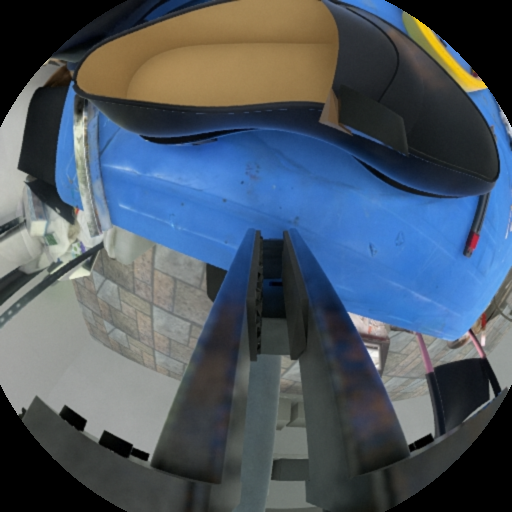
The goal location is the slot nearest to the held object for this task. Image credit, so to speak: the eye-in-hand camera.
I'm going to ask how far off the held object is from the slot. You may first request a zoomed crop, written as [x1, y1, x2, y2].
[210, 220, 310, 320]
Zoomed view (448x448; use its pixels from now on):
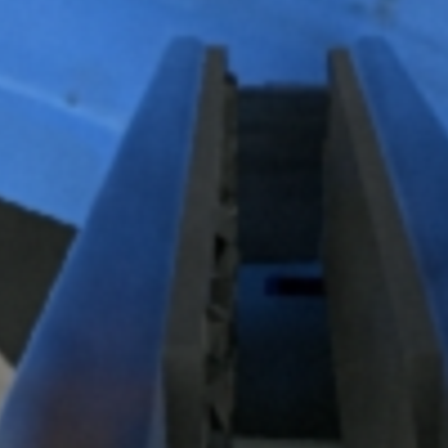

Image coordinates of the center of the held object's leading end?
(278, 264)

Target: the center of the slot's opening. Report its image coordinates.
(330, 287)

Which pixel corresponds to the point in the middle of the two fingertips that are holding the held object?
(278, 156)

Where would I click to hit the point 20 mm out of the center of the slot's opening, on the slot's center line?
(339, 115)

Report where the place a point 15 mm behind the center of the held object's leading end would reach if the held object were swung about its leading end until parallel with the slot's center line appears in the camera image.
(280, 135)

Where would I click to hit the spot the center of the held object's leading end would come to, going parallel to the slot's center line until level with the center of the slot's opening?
(277, 286)

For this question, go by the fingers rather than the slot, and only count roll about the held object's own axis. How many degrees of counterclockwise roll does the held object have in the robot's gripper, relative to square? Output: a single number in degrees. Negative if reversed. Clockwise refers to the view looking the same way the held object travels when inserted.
6

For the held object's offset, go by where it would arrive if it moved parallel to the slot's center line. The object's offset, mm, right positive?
-5.7 mm

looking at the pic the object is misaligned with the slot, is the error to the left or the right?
to the left

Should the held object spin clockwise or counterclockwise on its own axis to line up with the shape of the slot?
clockwise

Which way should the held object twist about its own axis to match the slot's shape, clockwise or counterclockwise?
clockwise

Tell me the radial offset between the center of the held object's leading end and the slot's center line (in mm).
5.7 mm
